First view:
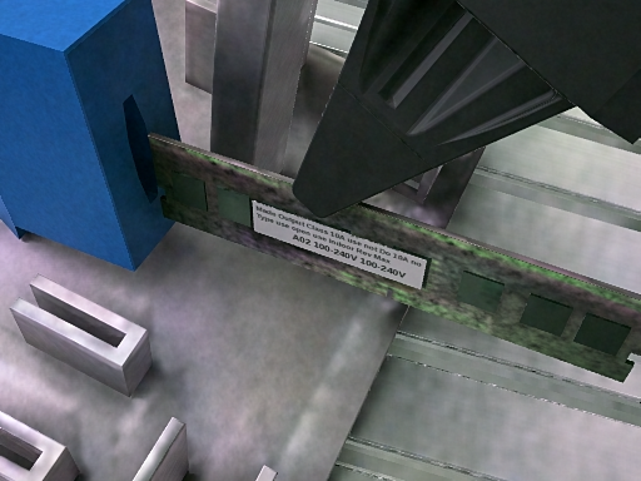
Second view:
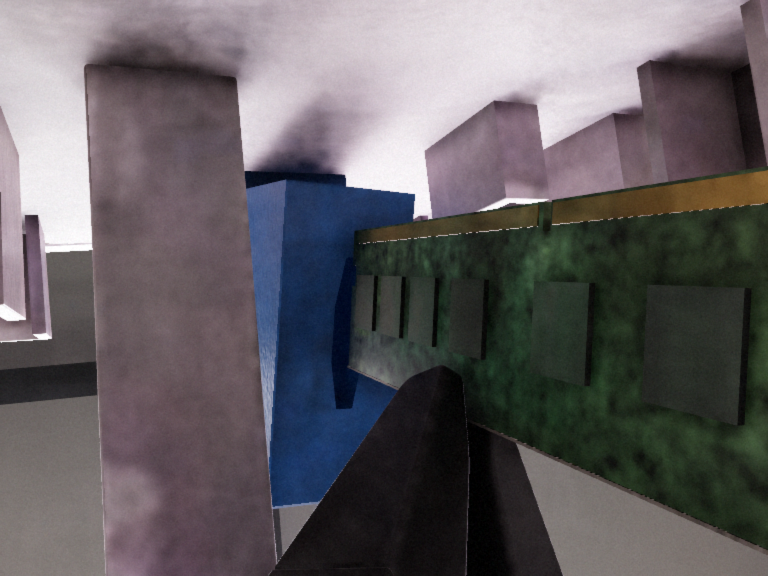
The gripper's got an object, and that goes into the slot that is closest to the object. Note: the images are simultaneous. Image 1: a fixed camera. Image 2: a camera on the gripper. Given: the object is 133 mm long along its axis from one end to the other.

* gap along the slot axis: 2.8 mm
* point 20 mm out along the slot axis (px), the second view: [384, 349]
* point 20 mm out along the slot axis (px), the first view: [205, 172]
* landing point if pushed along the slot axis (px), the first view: [149, 173]
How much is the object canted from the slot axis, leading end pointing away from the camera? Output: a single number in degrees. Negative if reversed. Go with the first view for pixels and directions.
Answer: -4
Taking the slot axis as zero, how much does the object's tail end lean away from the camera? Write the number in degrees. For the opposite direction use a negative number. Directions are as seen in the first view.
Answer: 4
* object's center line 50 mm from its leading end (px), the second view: [463, 314]
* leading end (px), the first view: [157, 176]
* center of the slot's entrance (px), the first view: [142, 151]
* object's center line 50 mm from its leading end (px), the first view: [321, 233]
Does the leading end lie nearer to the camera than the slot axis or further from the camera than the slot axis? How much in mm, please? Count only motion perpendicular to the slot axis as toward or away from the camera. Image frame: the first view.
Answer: further, 6.7 mm
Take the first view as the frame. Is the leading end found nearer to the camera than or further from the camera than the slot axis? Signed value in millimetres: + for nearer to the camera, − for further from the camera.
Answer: -6.7
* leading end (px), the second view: [353, 299]
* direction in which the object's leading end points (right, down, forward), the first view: [-0.92, -0.32, 0.24]
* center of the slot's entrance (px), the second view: [348, 333]
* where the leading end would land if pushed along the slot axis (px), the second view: [349, 298]
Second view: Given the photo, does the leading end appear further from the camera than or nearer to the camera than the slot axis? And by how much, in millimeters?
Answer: nearer, 3.0 mm
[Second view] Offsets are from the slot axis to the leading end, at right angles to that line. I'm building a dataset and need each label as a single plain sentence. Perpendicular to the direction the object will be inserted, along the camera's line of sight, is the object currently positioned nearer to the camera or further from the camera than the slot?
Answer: It is positioned nearer to the camera.
